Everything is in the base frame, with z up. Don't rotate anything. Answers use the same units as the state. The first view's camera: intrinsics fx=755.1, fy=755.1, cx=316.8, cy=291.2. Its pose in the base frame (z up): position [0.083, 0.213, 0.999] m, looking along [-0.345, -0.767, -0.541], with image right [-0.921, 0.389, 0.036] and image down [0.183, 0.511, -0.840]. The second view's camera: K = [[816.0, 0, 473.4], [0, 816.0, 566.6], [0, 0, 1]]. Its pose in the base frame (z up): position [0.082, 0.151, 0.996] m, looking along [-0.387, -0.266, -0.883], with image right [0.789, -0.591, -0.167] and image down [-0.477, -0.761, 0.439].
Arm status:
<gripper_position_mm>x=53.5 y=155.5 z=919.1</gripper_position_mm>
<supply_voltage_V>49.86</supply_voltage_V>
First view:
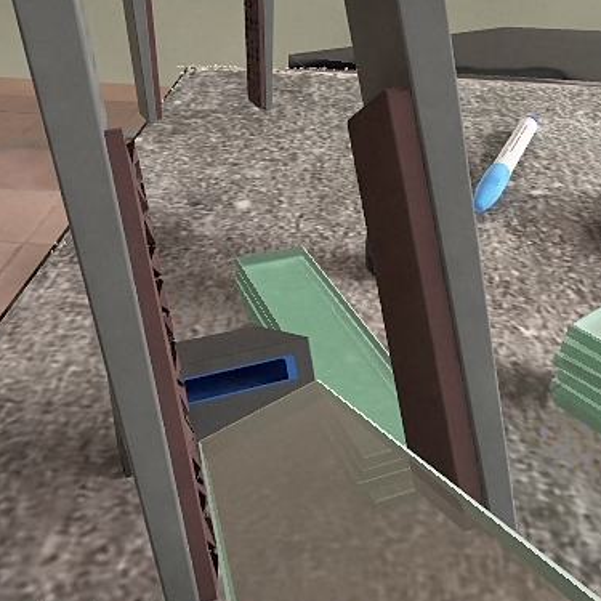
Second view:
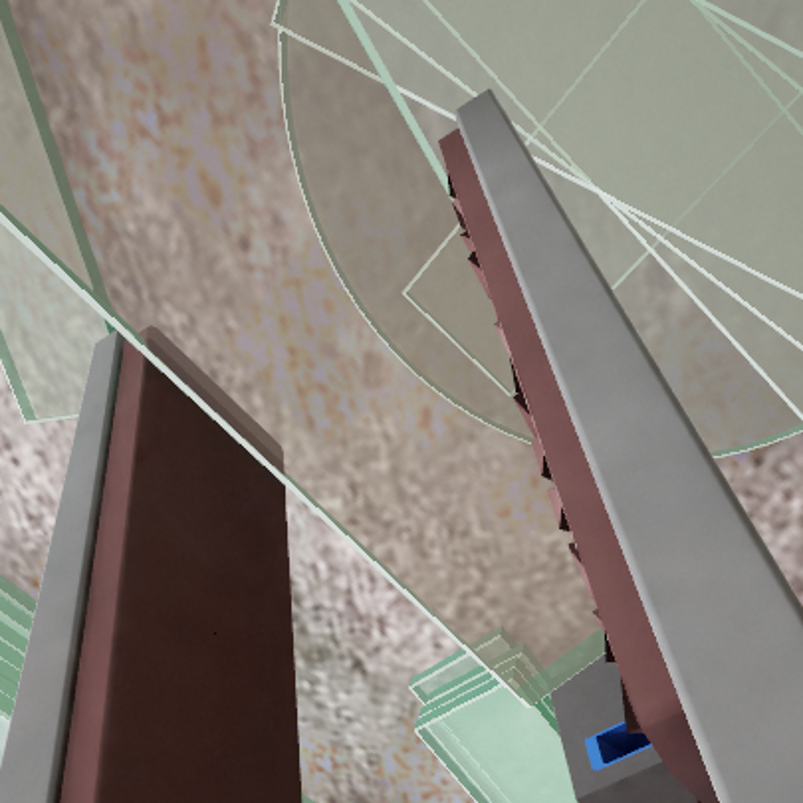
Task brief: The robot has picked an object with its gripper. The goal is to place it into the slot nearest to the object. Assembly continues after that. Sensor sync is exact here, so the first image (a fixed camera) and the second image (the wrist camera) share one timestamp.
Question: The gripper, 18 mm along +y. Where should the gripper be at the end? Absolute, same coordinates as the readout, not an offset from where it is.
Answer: x=53.5 y=173.5 z=919.1
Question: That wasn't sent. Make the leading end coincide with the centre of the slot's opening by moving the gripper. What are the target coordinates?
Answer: x=55.0 y=134.4 z=913.5
